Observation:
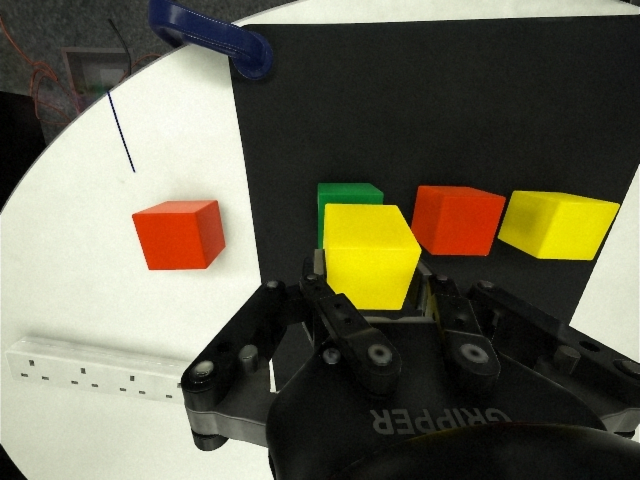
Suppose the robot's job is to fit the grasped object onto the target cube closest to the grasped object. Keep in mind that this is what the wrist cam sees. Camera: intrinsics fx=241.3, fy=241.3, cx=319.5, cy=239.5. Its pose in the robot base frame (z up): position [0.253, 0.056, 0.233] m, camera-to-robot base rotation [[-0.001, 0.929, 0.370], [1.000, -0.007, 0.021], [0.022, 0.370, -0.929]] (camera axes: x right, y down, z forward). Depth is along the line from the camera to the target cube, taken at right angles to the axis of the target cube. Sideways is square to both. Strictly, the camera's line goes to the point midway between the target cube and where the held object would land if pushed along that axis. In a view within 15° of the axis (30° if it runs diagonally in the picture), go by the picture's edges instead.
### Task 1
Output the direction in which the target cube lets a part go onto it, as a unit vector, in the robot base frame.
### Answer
[0.00, 0.00, -1.00]
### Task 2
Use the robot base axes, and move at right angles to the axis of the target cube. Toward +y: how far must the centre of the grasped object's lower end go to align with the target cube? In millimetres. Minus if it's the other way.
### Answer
-3.5
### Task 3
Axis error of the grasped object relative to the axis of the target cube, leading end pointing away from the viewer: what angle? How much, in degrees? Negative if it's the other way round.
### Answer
-12.7
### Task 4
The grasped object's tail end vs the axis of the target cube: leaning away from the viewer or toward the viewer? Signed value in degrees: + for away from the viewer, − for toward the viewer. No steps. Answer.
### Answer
12.7
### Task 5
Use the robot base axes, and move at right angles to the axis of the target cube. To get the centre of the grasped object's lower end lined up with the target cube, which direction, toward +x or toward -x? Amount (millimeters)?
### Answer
-x, 2.7 mm
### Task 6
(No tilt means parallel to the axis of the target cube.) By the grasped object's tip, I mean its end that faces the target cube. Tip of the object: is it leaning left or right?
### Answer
Right.
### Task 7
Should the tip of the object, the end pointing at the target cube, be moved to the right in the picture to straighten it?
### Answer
No
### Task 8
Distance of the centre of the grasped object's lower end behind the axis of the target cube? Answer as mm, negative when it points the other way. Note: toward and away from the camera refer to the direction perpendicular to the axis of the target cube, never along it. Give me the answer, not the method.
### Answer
4.0
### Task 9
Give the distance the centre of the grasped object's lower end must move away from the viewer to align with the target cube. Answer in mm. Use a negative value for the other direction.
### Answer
-4.0
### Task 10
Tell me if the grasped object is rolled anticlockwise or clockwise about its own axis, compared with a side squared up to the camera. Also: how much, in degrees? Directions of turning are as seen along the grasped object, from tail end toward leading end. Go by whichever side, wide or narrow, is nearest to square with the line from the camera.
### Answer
clockwise, 17.8°
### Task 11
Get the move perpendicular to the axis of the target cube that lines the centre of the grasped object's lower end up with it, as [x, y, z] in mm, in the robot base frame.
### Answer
[-2.7, -3.5, 0.0]
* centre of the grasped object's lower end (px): [357, 233]
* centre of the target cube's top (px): [350, 224]
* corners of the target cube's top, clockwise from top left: [318, 192], [384, 192], [378, 252], [318, 253]
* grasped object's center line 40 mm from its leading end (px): [366, 270]
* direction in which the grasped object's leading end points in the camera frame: [-0.01, -0.59, 0.81]
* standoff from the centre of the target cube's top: 13.6 mm
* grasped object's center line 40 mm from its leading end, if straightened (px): [368, 257]
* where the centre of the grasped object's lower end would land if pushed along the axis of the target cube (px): [354, 227]
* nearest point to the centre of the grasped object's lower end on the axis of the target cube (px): [352, 230]
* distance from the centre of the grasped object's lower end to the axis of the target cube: 4.4 mm
